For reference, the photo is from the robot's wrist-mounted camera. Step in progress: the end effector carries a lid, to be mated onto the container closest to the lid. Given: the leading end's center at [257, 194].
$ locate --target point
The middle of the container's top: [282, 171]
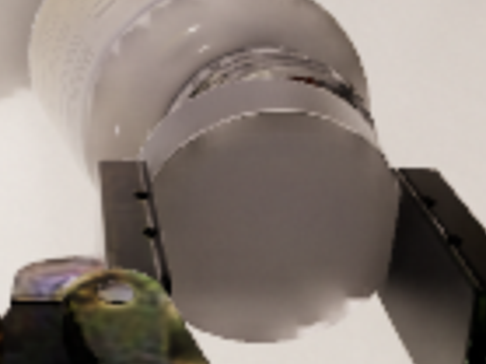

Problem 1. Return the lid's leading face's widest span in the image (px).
260
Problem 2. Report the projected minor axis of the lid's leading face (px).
223
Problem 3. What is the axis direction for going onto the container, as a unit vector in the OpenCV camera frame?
[-0.19, -0.22, 0.96]
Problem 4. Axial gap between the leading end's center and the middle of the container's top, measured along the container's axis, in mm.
10.3 mm
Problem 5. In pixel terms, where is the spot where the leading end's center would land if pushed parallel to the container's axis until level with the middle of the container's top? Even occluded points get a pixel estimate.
[234, 173]
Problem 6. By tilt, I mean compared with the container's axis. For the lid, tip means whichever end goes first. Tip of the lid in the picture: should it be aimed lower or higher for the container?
lower
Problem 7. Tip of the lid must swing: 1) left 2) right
1
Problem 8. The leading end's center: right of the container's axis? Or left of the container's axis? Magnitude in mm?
8.3 mm left
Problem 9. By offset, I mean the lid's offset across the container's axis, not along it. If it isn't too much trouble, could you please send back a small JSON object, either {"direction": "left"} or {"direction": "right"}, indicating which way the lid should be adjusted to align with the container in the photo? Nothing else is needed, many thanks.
{"direction": "right"}
